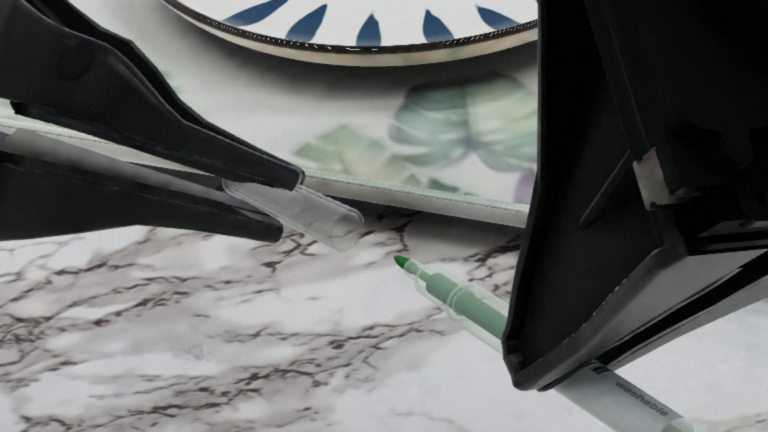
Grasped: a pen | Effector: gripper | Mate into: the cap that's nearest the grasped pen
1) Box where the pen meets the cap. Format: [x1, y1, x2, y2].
[280, 160, 490, 370]
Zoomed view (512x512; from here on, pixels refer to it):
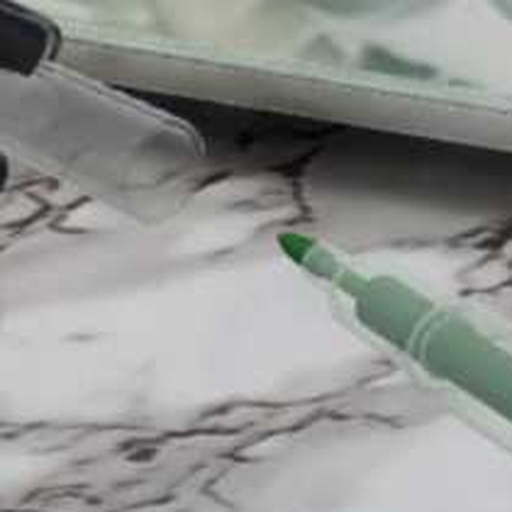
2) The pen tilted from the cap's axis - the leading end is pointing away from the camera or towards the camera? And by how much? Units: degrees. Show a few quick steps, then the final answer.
Leading end at (279, 235)
30 mm back along its center line: (468, 360)
If it were straight, that would be at (506, 348)
The difference has a component of 25.9 px towards the camera
At about 7.18 px/mm, that's 25.9 / 7.18 = 3.6 mm
Its back end leans asin(3.6 / 30) = 7° that way, so its leading end points away from the camera
Answer: 7° away
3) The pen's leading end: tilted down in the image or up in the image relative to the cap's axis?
up
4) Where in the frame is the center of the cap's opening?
(163, 172)
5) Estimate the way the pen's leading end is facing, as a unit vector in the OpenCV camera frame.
[-0.55, -0.35, 0.76]
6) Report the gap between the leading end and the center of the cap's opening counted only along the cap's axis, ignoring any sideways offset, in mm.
16.7
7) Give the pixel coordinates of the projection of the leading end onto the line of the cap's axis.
(283, 231)
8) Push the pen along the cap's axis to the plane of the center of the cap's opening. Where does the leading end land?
(160, 176)
